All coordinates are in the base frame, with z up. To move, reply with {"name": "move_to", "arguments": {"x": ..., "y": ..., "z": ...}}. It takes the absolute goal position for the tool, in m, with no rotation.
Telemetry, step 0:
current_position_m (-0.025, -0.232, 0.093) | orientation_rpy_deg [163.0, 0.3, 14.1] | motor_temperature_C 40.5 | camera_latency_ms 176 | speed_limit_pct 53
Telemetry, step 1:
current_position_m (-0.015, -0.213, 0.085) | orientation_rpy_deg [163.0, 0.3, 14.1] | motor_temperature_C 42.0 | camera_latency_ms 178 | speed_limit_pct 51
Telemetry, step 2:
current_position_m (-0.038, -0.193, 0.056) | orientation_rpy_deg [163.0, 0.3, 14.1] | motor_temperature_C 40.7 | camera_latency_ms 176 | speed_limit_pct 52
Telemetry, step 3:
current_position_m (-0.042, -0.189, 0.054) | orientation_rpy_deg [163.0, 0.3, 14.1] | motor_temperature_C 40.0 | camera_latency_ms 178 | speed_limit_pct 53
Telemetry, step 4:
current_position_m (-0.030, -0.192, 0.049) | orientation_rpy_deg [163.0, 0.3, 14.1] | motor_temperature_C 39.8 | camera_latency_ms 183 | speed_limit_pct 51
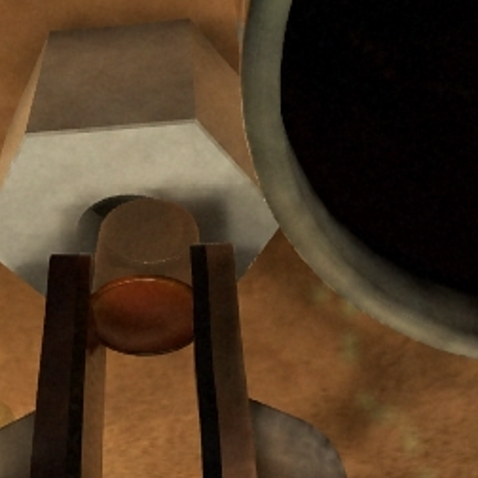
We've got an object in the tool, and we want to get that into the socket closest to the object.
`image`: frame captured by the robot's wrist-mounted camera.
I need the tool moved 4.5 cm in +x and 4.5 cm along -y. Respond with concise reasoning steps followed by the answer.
Now at (-0.030, -0.192, 0.049)
Move by (0.045, -0.045, 0.000)
x: -0.030 + 0.045 = 0.015
y: -0.192 - 0.045 = -0.237
z: 0.049 + 0.000 = 0.049
Final answer: {"name": "move_to", "arguments": {"x": 0.015, "y": -0.237, "z": 0.049}}
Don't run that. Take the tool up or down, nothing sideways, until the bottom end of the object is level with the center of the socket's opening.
{"name": "move_to", "arguments": {"x": -0.030, "y": -0.192, "z": 0.047}}
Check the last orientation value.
[163.0, 0.3, 14.1]
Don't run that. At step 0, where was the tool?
(-0.025, -0.232, 0.093)
